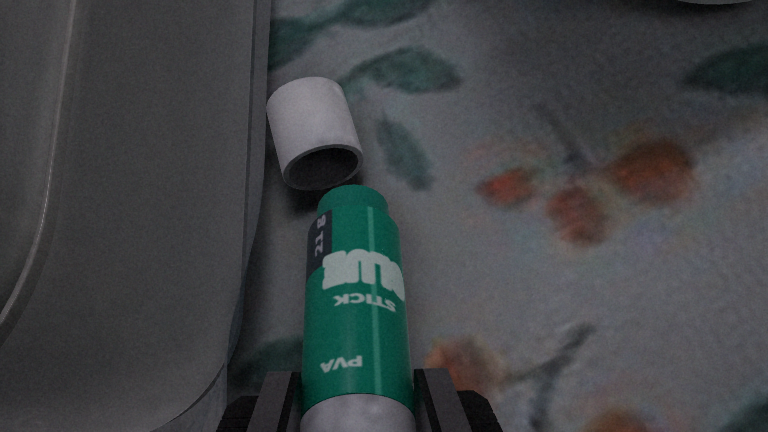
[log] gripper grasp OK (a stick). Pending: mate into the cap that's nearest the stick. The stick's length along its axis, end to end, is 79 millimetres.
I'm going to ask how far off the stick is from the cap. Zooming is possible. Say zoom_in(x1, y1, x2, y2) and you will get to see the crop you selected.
zoom_in(110, 2, 540, 432)
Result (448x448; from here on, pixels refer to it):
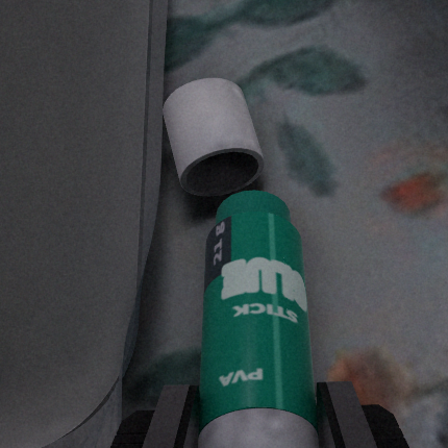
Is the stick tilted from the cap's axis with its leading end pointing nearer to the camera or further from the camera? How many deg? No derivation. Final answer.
Further, 20.9 deg
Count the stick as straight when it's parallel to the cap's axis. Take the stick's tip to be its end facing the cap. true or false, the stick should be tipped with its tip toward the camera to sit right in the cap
true
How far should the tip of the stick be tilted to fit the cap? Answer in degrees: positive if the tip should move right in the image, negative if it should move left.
-10.5°
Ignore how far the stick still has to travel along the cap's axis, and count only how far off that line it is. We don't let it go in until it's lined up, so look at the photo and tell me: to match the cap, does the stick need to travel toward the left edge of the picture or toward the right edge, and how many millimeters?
Toward the left edge, 4.6 mm
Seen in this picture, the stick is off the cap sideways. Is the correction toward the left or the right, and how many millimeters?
Toward the left, 4.6 mm
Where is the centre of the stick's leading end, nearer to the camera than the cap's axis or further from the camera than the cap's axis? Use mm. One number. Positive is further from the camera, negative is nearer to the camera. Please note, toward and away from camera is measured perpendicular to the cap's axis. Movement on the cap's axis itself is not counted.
-8.0
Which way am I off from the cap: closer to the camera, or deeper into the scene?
Closer to the camera.
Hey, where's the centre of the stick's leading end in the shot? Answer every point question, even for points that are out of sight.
[253, 217]
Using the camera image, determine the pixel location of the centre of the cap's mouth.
[222, 173]
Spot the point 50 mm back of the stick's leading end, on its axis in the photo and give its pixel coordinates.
[256, 379]
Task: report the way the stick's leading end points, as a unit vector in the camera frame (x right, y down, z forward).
[-0.04, -0.69, 0.72]
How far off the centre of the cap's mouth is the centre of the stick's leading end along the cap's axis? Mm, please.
20.0 mm
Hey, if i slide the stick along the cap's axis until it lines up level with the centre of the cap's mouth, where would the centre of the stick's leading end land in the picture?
[234, 154]
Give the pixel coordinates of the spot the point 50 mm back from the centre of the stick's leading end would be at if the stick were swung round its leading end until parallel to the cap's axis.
[307, 403]
